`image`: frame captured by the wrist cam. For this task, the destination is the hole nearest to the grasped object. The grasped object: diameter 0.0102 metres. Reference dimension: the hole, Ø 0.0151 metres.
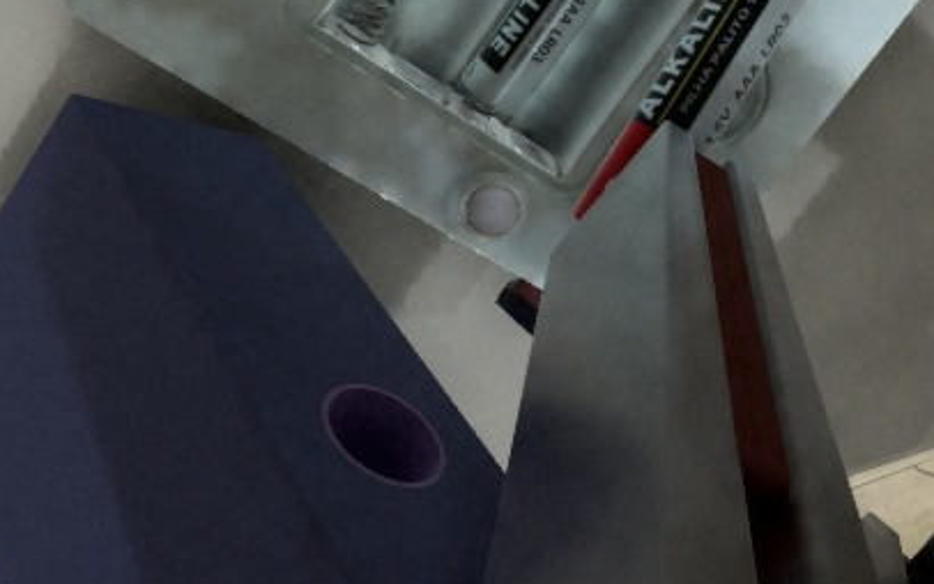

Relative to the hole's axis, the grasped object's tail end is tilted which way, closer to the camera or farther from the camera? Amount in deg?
Farther, 13 degrees

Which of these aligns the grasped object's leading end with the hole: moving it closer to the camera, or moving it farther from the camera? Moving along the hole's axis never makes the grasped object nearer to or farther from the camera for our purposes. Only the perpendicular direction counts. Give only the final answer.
Closer

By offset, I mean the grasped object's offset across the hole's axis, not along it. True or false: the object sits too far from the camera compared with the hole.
True
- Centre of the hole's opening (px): [385, 433]
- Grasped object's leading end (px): [601, 246]
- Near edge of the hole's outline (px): [360, 464]
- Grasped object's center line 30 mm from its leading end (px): [734, 33]
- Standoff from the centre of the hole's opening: 33 mm
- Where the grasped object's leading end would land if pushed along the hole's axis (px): [445, 454]
